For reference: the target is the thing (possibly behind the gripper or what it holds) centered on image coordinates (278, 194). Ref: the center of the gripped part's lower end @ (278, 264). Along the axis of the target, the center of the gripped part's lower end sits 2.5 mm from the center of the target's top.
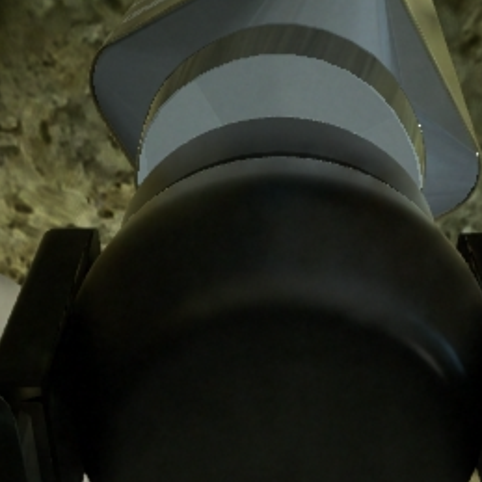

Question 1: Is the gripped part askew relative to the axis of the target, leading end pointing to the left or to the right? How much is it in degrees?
left, 4°
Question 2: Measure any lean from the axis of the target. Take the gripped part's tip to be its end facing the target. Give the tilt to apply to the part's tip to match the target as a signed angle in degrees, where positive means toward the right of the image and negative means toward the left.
+4°
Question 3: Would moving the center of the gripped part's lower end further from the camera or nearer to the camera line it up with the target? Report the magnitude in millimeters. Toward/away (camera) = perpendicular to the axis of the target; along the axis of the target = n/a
nearer, 10 mm
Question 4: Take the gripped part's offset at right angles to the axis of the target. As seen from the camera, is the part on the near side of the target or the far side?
far
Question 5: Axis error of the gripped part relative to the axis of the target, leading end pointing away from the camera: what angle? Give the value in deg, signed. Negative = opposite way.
0
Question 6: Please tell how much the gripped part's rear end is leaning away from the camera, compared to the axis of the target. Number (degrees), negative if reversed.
0
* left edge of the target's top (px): (132, 174)
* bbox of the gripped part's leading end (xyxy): [118, 114, 437, 391]
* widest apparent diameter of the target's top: 292 px
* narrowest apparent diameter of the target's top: 261 px
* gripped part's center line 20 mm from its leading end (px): (280, 342)
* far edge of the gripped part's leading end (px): (261, 391)
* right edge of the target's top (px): (422, 213)
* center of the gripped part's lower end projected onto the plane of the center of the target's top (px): (279, 256)
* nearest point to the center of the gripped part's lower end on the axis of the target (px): (277, 201)
